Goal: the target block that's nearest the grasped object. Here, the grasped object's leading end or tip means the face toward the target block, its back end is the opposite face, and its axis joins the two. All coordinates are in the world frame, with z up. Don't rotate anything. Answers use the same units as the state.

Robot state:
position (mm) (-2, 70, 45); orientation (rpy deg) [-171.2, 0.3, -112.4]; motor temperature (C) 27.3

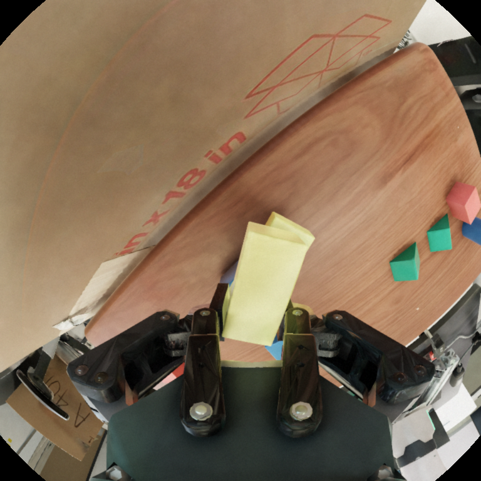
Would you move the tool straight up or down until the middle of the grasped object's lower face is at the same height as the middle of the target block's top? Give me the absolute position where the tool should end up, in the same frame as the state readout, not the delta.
(-2, 70, 37)
